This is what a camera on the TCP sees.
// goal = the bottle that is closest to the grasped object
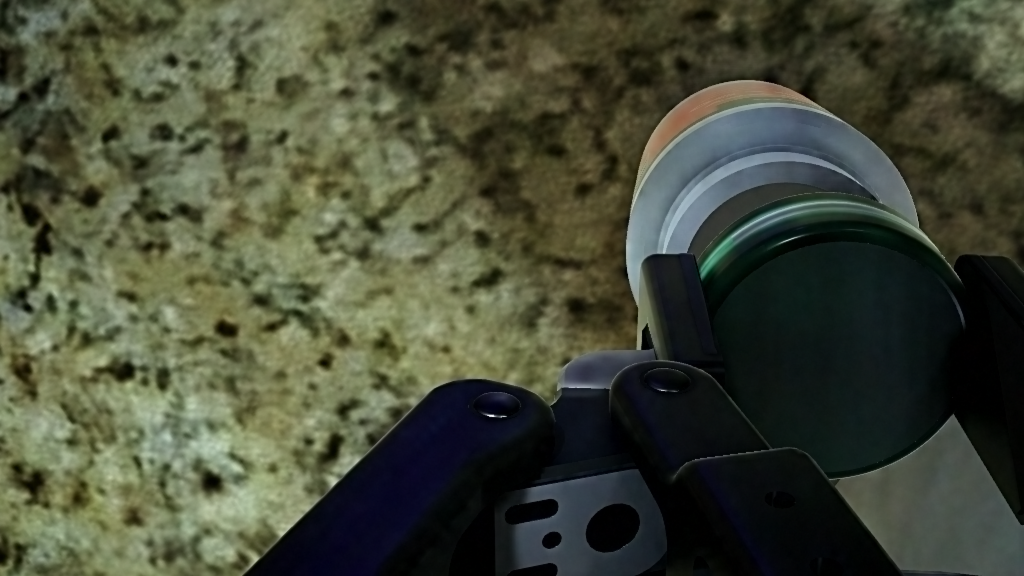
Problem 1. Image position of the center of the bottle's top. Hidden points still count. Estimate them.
[782, 280]
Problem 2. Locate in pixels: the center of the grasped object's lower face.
[812, 318]
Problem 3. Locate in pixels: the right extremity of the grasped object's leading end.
[950, 319]
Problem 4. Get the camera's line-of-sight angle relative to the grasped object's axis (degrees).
27
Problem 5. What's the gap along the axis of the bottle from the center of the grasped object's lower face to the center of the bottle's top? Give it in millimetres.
Hard to tell from nearly end-on: roughly 0 to 19 mm. A look from the side would settle it.
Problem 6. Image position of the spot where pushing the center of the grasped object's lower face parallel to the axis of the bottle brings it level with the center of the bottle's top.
[804, 299]
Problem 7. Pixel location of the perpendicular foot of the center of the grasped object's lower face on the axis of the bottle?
[789, 298]
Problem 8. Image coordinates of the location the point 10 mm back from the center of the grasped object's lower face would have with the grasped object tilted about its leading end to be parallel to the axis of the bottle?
[821, 337]
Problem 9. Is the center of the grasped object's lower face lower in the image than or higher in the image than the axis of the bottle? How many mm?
3 mm lower
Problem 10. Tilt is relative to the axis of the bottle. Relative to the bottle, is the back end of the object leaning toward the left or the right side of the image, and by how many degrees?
Toward the right side, 4 degrees
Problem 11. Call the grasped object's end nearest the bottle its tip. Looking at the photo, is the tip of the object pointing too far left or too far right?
It's pointing too far left.
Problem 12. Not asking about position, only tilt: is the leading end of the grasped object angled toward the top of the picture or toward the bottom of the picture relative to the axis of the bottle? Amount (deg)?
10° up
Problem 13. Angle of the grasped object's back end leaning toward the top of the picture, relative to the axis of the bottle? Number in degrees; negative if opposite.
-10
